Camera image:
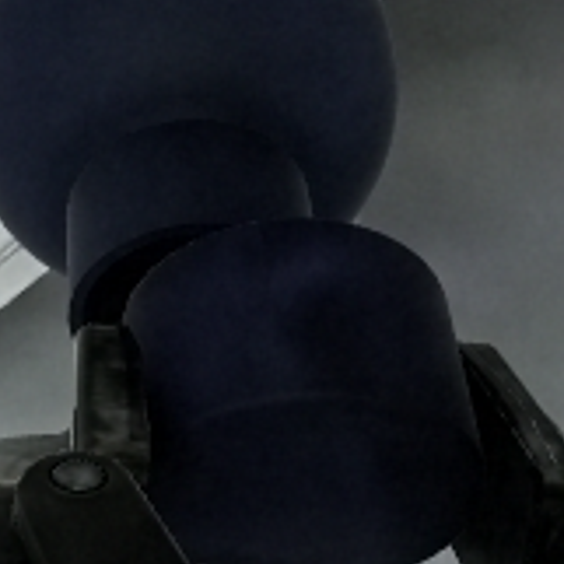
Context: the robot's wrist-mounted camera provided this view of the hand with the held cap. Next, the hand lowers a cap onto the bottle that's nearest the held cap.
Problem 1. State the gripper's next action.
Move the cap 11 mm left and 6 mm away from the camera. Then guide it straight on.

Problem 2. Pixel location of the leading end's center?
(281, 326)

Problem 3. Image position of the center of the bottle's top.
(198, 317)

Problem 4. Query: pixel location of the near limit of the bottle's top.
(182, 223)

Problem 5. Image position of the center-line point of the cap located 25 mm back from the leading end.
(300, 489)

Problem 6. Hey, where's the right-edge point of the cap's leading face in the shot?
(446, 310)

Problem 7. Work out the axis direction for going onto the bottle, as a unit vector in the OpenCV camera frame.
[-0.01, -0.70, 0.71]

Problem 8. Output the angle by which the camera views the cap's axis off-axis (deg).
50°

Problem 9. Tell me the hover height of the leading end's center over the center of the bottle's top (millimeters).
8 mm

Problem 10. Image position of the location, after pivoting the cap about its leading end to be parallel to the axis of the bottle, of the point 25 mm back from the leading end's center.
(307, 485)

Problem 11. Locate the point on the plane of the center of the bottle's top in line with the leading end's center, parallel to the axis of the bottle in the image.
(273, 280)

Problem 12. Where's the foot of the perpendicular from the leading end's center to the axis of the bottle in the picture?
(202, 363)
